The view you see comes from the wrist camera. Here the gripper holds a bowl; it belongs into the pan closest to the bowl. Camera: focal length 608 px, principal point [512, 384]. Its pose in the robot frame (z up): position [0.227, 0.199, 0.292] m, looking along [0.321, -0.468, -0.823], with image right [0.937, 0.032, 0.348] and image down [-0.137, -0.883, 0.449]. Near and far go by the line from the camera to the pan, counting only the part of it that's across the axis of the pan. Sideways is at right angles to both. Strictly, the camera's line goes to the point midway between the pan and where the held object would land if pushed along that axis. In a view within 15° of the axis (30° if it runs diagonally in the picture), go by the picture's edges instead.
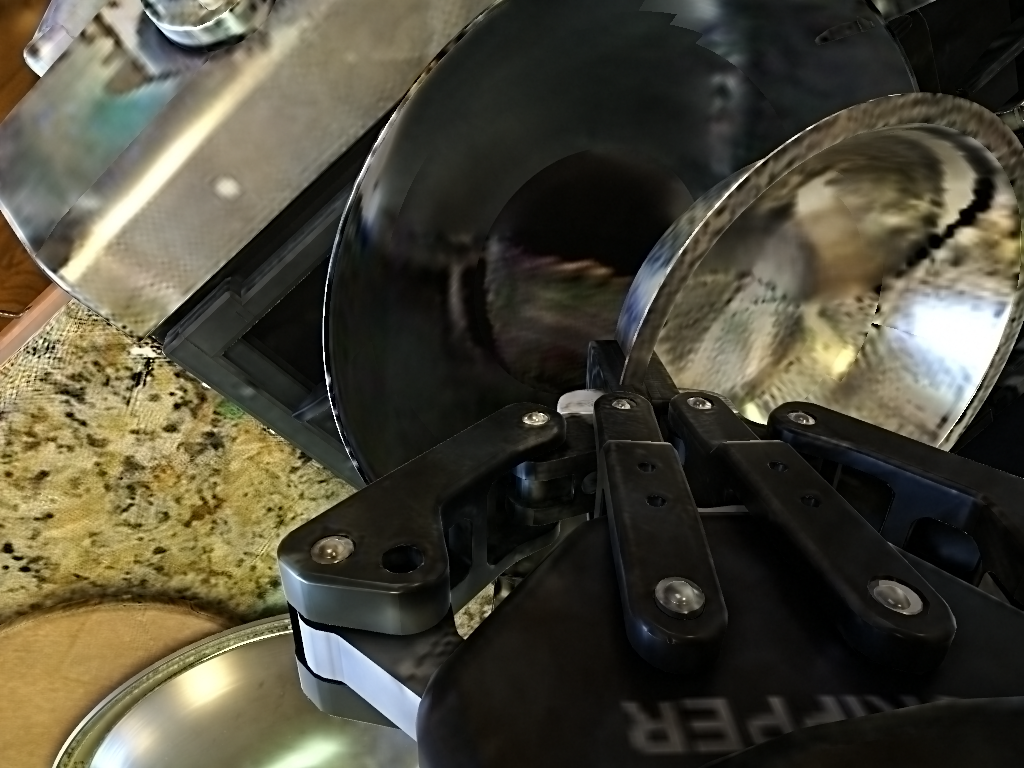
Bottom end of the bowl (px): [724, 314]
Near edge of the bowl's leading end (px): [654, 267]
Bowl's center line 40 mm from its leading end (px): [815, 362]
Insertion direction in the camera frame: [-0.35, -0.45, 0.82]
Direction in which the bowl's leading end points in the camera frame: [-0.35, -0.43, 0.83]
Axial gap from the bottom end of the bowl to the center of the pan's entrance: 38.6 mm
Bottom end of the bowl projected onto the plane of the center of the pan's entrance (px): [660, 279]
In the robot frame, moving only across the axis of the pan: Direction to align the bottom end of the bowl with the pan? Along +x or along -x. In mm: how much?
+x, 3.9 mm
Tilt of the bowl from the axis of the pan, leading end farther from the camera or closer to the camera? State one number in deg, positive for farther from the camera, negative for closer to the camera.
0.4
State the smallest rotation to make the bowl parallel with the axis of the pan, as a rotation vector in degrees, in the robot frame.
[1, 0, 0]
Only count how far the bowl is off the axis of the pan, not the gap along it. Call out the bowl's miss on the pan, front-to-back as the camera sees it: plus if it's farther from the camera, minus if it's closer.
-14.9 mm
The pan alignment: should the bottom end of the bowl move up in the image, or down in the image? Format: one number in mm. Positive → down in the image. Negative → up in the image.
17.0
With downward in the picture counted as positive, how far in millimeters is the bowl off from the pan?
-17.0 mm
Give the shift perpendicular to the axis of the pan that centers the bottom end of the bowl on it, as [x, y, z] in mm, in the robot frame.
[3.9, -22.2, 0.0]
